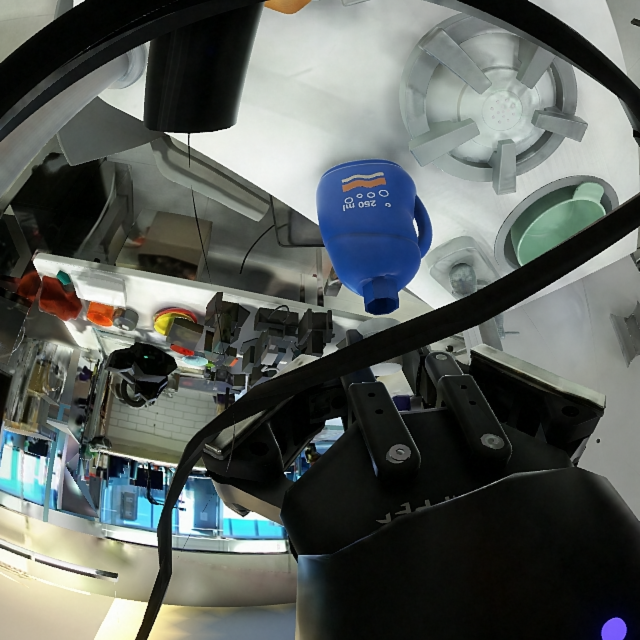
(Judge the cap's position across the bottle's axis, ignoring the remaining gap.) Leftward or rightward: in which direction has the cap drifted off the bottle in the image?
Leftward
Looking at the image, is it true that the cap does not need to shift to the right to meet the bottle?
No
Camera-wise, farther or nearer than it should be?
Farther
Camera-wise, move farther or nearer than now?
Nearer
